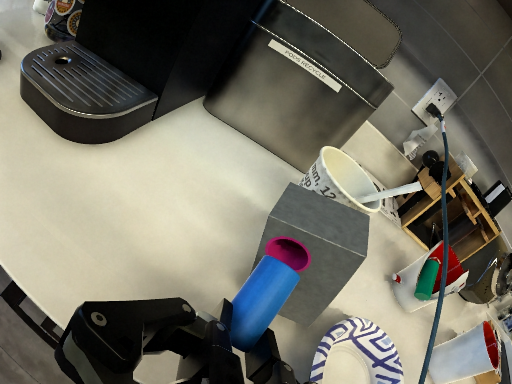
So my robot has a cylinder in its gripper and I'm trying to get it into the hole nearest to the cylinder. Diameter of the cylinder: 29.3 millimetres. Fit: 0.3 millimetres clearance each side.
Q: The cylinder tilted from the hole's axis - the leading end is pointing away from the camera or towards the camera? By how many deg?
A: 29° towards
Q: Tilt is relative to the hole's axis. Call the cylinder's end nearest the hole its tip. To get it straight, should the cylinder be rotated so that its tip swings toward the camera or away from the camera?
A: Away from the camera
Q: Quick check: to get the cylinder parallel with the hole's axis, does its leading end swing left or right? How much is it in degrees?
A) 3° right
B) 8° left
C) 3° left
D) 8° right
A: B
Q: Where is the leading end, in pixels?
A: [282, 266]
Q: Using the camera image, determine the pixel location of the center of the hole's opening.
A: [287, 255]
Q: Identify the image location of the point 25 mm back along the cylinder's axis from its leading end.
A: [261, 297]
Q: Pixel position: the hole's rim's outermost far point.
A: [281, 267]
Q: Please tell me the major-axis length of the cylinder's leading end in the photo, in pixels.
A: 43
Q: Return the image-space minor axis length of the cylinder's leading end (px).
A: 8
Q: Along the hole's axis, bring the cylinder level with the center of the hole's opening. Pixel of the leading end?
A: [287, 255]
